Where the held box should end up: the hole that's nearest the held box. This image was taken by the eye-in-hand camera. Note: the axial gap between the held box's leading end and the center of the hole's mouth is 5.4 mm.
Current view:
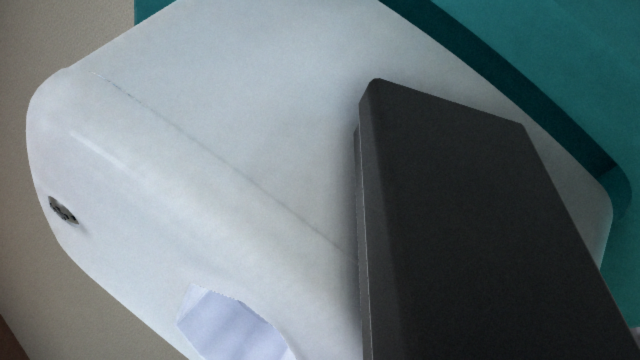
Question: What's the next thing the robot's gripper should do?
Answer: Tilt the held box's back end 4° away from the camera, pivoting on its leading end. Shift the held box 0.8 mm towards the camera. Then guide it straight in.
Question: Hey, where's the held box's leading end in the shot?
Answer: [377, 150]
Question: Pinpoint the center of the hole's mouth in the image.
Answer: [392, 132]
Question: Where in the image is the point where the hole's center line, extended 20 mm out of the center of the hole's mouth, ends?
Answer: [338, 198]
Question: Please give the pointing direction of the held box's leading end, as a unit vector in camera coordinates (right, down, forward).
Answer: [0.52, -0.65, 0.55]
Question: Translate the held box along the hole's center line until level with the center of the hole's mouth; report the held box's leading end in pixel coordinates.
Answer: [390, 134]
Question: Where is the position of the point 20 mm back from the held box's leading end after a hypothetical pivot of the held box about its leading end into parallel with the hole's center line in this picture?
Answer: [320, 220]
